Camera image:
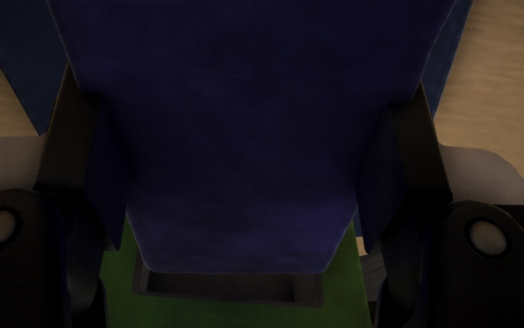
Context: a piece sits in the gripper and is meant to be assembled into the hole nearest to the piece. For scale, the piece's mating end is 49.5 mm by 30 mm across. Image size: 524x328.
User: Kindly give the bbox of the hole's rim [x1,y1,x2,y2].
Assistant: [137, 198, 317, 303]
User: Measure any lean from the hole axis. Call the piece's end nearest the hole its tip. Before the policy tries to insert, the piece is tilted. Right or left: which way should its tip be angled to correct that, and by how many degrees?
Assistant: Left, 5 degrees
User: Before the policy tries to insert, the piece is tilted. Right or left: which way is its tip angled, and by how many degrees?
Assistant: Right, 5 degrees
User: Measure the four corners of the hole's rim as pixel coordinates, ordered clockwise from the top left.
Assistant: (154,198), (308,212), (317,303), (137,291)
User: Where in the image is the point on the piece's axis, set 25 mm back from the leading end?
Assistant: (240,180)
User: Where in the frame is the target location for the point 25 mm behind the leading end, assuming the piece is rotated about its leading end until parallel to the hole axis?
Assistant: (250,171)
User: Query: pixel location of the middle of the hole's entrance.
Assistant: (231,248)
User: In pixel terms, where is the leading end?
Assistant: (237,227)
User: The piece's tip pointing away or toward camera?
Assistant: away
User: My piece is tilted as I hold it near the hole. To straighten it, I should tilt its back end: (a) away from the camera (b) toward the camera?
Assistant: a
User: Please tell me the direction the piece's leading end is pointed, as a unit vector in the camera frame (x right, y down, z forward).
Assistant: [-0.07, 0.58, 0.81]
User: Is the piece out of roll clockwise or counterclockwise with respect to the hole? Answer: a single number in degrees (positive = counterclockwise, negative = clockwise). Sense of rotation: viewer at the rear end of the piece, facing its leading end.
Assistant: 1
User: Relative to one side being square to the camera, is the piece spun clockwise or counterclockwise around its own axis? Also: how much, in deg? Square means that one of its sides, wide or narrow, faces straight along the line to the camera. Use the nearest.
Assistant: 2° counterclockwise
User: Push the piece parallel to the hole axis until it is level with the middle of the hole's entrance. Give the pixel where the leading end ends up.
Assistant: (231,253)
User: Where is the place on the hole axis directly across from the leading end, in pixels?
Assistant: (237,222)
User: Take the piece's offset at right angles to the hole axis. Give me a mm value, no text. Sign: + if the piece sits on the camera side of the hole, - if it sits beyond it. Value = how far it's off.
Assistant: 1.9
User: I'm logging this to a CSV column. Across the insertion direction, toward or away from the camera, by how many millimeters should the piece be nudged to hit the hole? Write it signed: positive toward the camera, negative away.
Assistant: -1.9
